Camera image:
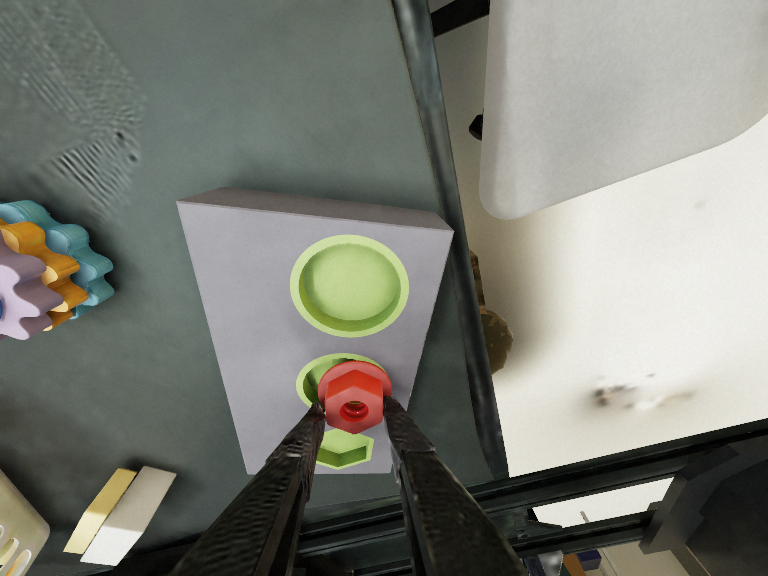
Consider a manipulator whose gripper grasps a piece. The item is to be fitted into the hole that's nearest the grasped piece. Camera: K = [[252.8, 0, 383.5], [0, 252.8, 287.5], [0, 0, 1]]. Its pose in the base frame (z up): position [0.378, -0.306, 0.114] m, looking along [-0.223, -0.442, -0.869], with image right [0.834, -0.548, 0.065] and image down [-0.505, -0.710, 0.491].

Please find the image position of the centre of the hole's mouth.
(343, 387)
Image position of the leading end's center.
(355, 389)
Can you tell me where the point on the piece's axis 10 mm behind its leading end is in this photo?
(354, 406)
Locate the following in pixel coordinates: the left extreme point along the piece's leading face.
(318, 388)
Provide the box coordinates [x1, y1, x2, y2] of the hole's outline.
[302, 358, 383, 412]
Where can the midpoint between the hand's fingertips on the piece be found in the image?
(355, 403)
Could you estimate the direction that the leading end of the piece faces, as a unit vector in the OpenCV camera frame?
[-0.07, -0.37, 0.93]
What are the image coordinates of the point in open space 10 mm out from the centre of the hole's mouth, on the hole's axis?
(342, 406)
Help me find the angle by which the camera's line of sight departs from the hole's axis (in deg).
50.9 degrees
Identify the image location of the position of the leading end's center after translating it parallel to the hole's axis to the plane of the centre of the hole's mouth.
(355, 385)
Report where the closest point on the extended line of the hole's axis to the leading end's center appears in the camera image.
(343, 391)
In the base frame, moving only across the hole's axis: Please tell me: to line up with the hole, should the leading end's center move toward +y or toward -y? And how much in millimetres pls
+y, 2.3 mm
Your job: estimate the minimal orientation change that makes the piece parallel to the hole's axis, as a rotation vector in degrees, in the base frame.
[6, -4, 0]
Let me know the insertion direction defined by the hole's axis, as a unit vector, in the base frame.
[0.00, 0.00, -1.00]
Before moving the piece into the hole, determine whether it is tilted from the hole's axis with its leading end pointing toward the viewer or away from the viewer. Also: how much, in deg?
Away, 7.6 degrees
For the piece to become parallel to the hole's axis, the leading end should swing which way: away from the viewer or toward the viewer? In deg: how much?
Toward, 7.6 degrees
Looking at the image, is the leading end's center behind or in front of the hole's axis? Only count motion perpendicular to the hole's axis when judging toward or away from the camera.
In front
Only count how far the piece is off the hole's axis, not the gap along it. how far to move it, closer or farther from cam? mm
farther, 1.7 mm
